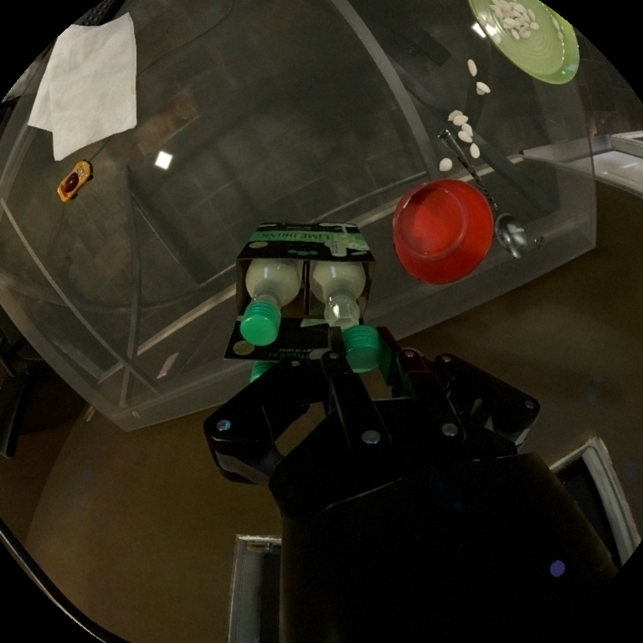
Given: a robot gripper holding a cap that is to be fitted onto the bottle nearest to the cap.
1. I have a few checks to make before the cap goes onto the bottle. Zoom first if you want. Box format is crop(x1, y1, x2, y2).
crop(310, 290, 420, 400)
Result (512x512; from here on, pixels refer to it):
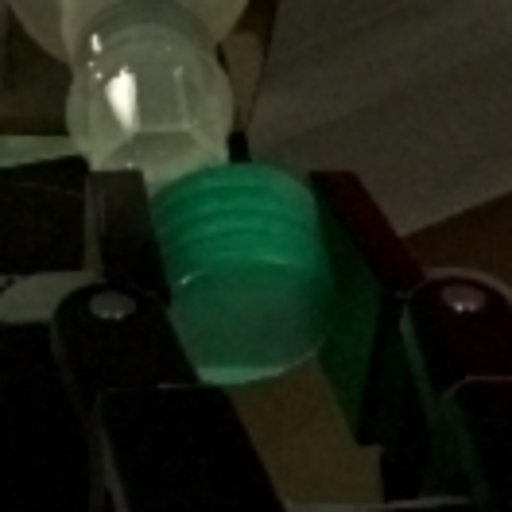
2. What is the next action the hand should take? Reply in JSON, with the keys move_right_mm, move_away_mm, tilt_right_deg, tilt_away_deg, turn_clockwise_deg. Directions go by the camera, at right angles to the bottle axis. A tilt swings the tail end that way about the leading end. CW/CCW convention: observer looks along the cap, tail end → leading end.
{"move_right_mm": -7.9, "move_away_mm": -3.7, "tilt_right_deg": 1, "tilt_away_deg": -6, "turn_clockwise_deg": 0}
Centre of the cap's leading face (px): [225, 228]
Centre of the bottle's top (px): [159, 178]
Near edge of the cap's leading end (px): [216, 160]
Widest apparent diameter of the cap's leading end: 188 px
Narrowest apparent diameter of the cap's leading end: 129 px
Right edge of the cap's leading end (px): [318, 214]
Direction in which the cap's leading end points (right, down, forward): [-0.02, -0.67, 0.74]
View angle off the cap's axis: 46.7 degrees
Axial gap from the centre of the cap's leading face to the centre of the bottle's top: 8.5 mm
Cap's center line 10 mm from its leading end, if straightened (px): [235, 278]
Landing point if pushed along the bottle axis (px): [218, 190]
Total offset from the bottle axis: 8.7 mm
